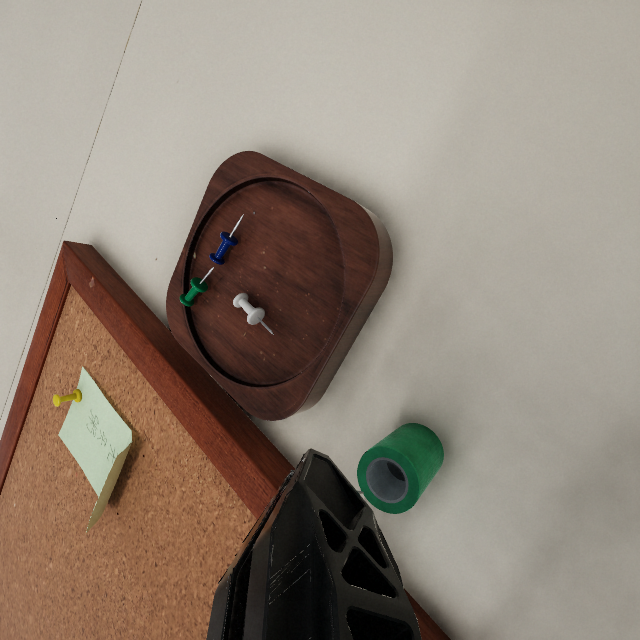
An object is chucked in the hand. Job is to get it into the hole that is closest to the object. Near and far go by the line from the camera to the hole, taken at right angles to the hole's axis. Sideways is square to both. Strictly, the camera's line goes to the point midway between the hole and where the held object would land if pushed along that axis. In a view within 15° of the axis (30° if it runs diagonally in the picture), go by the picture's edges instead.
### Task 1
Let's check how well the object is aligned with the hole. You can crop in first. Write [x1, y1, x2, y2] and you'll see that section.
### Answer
[320, 450, 430, 560]
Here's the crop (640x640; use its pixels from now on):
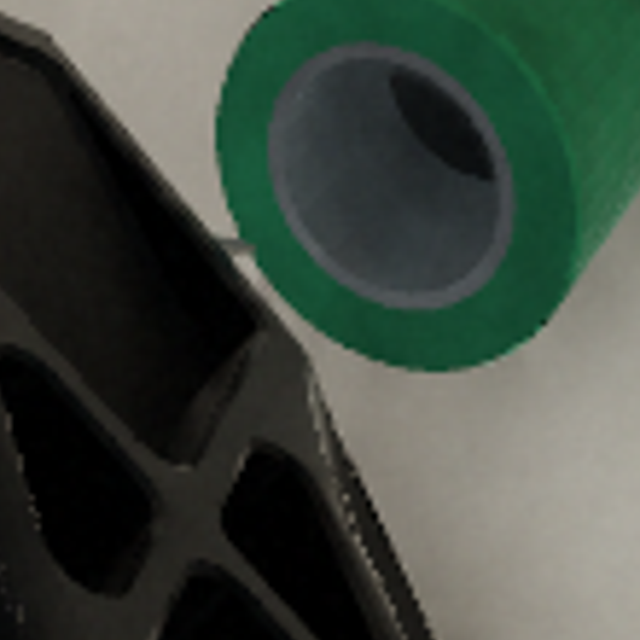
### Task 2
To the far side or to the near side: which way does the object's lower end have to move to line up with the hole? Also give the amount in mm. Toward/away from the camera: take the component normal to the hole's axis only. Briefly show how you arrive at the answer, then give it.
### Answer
Leading end at (257, 248), hole at (387, 175)
Gap along the axis ≈ 4.0 mm
Pushed straight in, it lands at (291, 216)
Its miss has a component of 100.0 px to the far side
Scale that way ≈ 17.65 px/mm
Offset = 100.0 / 17.65 = 5.7 mm
=> 5.7 mm to the near side
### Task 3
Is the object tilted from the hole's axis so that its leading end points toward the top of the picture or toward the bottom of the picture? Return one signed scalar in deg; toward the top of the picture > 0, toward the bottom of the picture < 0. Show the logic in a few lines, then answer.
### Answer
Leading end at (257, 248)
10 mm back along its center line: (104, 241)
If it were straight, that would be at (162, 338)
The difference has a component of 111.8 px toward the top of the picture
At about 24.2 px/mm, that's 111.8 / 24.2 = 4.6 mm
Its rear end leans asin(4.6 / 10) = 27° that way, so its leading end points toward the bottom of the picture
=> -27
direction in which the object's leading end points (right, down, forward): [0.76, 0.30, 0.58]
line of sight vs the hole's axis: 31°
